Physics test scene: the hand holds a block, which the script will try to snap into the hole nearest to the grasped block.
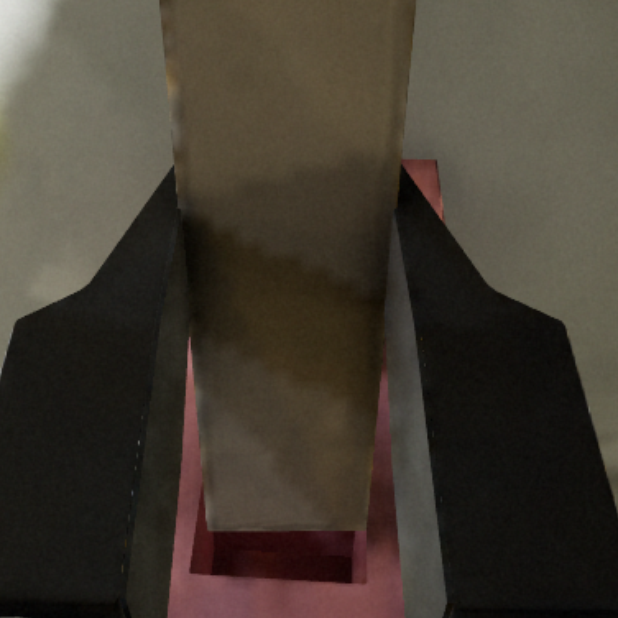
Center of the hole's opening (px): (281, 514)
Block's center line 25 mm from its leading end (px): (285, 350)
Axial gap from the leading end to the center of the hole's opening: 5 mm
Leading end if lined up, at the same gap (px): (281, 494)
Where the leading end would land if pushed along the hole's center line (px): (285, 503)
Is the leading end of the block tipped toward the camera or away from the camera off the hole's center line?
Toward
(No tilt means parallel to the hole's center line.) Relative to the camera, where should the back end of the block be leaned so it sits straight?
Toward the camera
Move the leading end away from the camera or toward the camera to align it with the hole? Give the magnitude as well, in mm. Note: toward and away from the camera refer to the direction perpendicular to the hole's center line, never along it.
Toward, 2 mm
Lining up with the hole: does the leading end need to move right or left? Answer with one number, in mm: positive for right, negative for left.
-1
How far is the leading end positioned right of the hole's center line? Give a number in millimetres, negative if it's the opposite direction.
1
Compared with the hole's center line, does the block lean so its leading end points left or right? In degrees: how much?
Right, 1°
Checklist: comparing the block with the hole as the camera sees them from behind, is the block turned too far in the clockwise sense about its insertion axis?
No
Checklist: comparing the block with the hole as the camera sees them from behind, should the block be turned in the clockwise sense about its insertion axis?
Yes
